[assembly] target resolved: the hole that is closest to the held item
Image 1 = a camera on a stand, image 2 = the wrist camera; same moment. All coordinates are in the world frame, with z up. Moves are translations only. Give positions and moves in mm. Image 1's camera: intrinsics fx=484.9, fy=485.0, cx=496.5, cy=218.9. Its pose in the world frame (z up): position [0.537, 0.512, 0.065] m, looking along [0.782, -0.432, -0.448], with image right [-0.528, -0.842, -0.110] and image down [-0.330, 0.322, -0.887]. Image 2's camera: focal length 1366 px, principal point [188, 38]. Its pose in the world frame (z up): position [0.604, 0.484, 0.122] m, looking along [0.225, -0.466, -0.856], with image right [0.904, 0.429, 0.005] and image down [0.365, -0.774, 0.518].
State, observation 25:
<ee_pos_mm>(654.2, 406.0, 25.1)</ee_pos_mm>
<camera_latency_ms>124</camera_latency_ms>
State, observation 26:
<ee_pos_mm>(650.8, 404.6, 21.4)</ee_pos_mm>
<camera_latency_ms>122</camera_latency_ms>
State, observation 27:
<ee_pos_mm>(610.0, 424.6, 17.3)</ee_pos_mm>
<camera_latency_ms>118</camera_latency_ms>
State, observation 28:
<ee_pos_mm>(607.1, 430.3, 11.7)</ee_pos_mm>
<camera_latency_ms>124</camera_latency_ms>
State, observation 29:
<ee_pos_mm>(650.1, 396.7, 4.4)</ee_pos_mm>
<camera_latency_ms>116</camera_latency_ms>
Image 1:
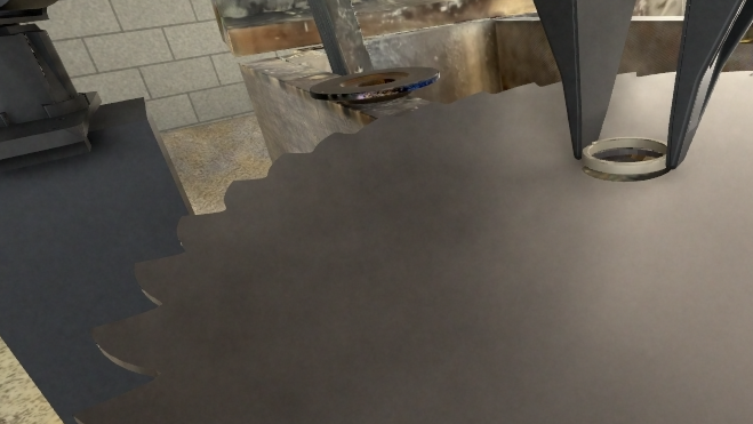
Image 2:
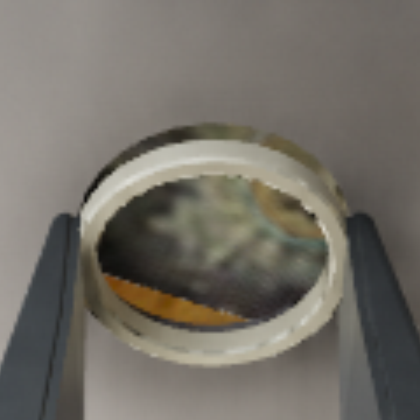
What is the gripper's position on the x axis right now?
650.1
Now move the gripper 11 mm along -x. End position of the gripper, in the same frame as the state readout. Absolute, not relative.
(639.1, 396.7, 4.4)
